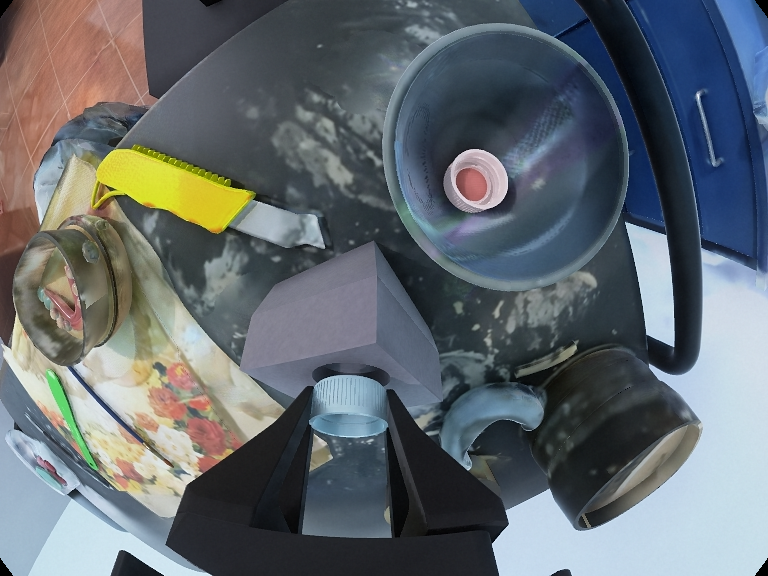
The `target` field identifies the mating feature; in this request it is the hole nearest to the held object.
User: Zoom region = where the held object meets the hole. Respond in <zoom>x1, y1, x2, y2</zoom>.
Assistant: <zoom>290, 300, 430, 440</zoom>
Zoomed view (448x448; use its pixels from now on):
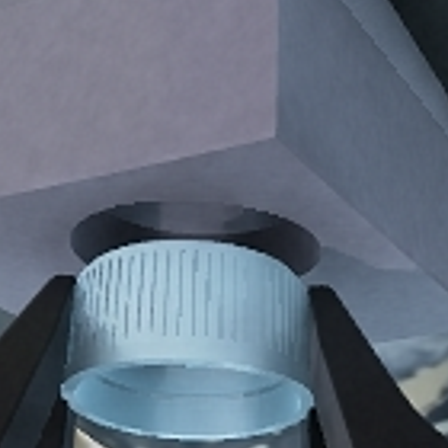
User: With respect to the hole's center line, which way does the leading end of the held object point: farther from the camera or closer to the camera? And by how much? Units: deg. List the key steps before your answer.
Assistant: Leading end at [191, 289]
10 mm back along its center line: [189, 359]
If it were straight, that would be at [188, 362]
The difference has a component of 2.0 px closer to the camera
At about 2.06 px/mm, that's 2.0 / 2.06 = 1.0 mm
Its back end leans asin(1.0 / 10) = 6° that way, so its leading end points farther from the camera
So: 6° farther
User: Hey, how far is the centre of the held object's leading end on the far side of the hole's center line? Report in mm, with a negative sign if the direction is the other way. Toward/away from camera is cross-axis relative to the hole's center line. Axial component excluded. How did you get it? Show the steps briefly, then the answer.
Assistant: Leading end at [191, 289], hole at [195, 252]
Gap along the axis ≈ 5.4 mm
Pushed straight in, it lands at [193, 251]
Its miss has a component of 0.5 px closer to the camera
Scale that way ≈ 2.72 px/mm
Offset = 0.5 / 2.72 = 0.2 mm
So: -0.2
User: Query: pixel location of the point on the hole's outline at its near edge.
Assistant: [197, 200]
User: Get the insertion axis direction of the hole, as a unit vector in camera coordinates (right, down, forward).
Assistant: [-0.01, -0.79, 0.61]
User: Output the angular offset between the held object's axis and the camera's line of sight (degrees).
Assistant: 65
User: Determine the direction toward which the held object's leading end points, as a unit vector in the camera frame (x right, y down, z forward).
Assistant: [-0.02, -0.73, 0.69]
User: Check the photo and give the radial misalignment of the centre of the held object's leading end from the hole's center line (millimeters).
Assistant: 0.3
